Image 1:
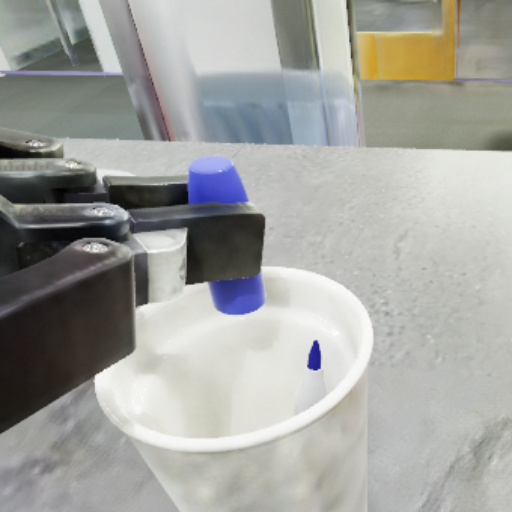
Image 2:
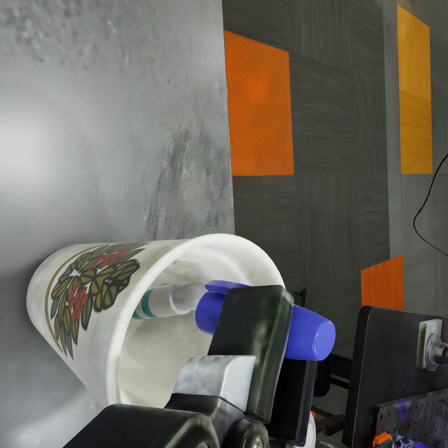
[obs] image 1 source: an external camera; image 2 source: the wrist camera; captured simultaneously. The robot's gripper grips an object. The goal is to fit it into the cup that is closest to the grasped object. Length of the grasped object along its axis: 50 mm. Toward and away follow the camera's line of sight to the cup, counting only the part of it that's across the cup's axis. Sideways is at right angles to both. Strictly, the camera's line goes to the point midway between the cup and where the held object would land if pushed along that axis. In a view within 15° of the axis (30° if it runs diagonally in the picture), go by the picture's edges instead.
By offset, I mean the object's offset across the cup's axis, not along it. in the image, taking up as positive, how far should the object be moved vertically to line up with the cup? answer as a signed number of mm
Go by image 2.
-12 mm
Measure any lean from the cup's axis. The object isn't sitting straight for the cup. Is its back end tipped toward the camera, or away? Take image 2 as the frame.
Away
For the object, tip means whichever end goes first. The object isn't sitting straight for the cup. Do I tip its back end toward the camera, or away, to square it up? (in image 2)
Toward
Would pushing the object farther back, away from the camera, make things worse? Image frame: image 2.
No
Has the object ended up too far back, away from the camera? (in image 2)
No
